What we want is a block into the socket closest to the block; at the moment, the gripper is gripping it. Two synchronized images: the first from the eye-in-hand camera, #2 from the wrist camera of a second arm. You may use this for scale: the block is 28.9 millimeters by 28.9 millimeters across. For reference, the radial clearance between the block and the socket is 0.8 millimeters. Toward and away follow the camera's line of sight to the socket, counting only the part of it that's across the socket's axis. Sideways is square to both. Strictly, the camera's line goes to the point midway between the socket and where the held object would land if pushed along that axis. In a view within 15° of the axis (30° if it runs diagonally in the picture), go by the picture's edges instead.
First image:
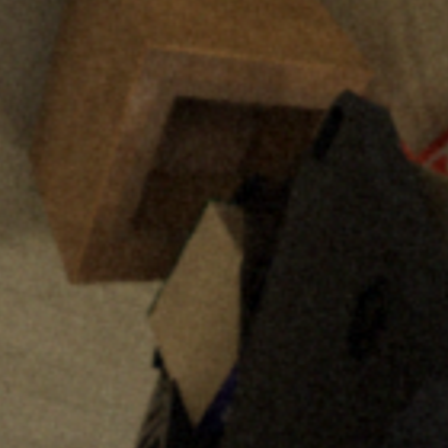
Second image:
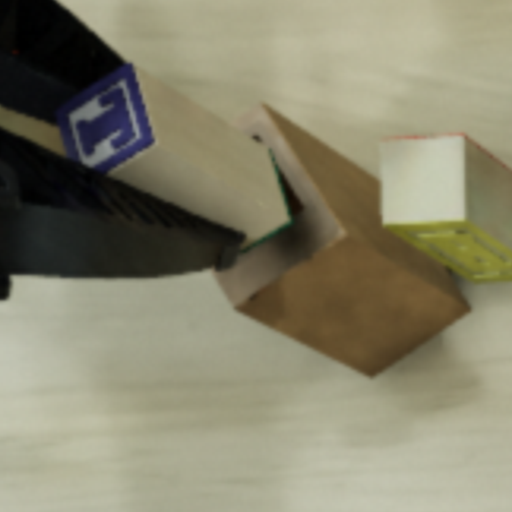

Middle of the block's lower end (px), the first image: (240, 270)
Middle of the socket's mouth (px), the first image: (226, 170)
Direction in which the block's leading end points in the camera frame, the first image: [-0.38, -0.63, 0.68]
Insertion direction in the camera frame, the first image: [-0.40, -0.71, 0.59]
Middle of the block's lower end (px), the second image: (247, 207)
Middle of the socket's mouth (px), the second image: (243, 196)
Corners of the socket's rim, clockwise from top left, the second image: (181, 185), (257, 133), (305, 208), (229, 260)
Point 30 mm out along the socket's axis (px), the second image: (112, 120)
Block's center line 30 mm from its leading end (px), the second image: (102, 125)
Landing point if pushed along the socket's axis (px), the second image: (284, 229)
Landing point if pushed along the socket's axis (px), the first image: (223, 236)
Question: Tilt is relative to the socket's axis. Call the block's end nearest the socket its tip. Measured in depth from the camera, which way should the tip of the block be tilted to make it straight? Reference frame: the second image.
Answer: Away from the camera
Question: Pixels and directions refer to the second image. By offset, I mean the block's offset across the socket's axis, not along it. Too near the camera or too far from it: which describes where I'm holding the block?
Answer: Too near the camera.
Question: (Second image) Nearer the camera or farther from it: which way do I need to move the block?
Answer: Farther from it.
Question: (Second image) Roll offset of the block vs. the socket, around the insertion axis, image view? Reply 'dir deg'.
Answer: cw 10
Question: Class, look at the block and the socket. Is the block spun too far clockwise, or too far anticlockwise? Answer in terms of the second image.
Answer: clockwise
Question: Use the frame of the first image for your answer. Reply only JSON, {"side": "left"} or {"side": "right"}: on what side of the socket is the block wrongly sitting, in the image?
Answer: {"side": "left"}
